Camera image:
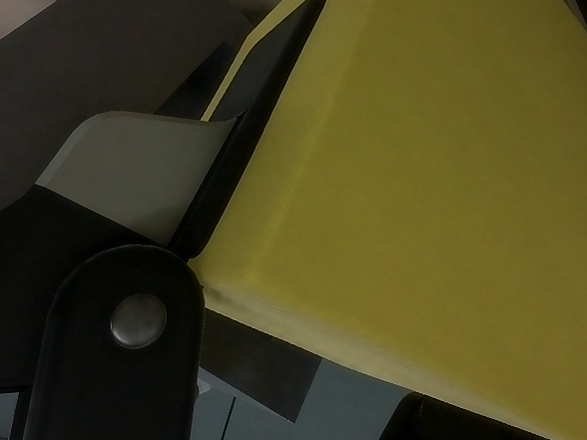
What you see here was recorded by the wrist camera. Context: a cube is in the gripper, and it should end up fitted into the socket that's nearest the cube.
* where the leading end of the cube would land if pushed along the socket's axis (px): [253, 211]
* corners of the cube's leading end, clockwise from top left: [246, 36], [406, 161], [342, 365], [111, 267]
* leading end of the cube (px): [294, 201]
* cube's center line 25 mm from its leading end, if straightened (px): [367, 184]
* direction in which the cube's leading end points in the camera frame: [-0.56, 0.15, 0.81]
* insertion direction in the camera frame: [-0.64, 0.18, 0.75]
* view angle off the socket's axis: 31.1°

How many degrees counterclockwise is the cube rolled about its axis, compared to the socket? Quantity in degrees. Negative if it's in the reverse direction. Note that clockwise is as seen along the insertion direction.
9.4

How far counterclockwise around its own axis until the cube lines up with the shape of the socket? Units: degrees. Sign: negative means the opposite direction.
-9.4

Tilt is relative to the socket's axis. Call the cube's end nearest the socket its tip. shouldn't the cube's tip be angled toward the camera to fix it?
yes
